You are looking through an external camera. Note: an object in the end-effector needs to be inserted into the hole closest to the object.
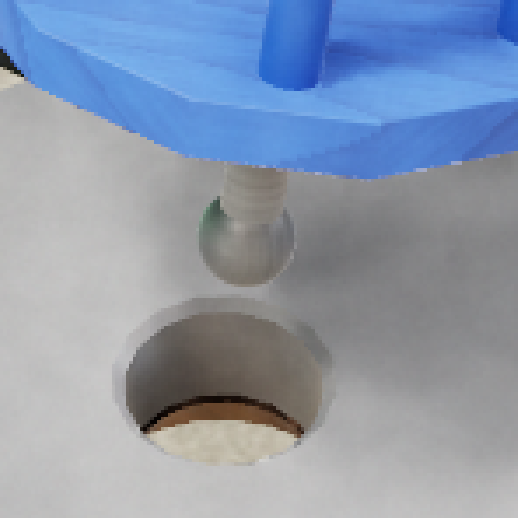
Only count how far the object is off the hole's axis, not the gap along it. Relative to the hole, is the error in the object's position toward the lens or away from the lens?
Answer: Away from the lens
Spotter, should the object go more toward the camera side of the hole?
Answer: Yes
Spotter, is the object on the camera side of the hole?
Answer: No
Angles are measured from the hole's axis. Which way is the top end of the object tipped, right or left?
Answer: It's tipped right.
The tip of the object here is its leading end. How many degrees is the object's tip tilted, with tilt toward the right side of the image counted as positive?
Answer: -7°
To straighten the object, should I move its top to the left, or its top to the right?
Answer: Top to the left
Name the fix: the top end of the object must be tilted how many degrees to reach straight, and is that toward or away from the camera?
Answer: 12 degrees toward the camera
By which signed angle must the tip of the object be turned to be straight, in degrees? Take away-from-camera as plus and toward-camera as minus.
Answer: +12°
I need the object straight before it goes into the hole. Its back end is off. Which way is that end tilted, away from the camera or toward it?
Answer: Away from the camera.
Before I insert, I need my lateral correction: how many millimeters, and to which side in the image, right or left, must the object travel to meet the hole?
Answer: 1.2 mm, left
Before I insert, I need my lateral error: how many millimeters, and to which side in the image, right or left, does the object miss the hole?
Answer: 1.2 mm, right
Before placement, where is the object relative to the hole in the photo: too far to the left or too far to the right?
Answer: It's too far to the right.
